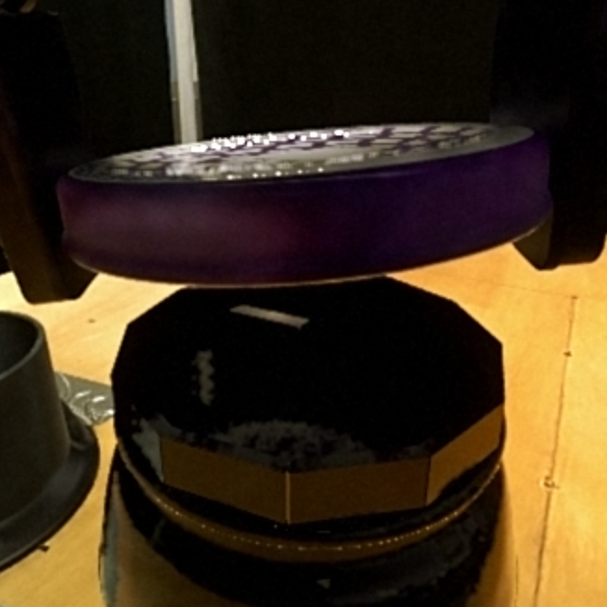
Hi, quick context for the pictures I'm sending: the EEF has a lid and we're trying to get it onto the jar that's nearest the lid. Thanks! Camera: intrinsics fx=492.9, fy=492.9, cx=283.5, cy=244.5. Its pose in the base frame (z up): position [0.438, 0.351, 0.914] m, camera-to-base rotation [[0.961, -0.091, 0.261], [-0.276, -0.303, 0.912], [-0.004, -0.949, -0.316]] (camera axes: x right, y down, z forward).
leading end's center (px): (301, 206)
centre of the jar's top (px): (307, 332)
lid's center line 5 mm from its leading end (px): (298, 173)
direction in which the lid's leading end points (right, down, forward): [0.09, 0.96, 0.28]
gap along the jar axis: 20.6 mm
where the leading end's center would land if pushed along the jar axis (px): (300, 328)
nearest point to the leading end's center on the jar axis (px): (309, 208)
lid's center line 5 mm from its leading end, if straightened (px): (301, 174)
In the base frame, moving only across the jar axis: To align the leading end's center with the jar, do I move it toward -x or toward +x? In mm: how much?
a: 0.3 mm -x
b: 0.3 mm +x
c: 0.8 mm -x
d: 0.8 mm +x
d
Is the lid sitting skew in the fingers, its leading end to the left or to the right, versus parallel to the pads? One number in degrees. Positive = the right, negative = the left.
0
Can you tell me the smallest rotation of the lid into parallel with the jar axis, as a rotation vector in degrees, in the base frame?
[4, 4, 0]
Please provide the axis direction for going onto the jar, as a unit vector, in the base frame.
[0.00, 0.00, -1.00]
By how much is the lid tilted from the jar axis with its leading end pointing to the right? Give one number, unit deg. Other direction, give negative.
5
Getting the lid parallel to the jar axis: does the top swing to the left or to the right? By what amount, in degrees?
5° right
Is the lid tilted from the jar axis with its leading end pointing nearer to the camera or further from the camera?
nearer
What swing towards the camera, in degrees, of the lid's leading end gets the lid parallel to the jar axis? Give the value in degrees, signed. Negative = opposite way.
-2
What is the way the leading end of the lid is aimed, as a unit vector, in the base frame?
[0.07, -0.06, -1.00]
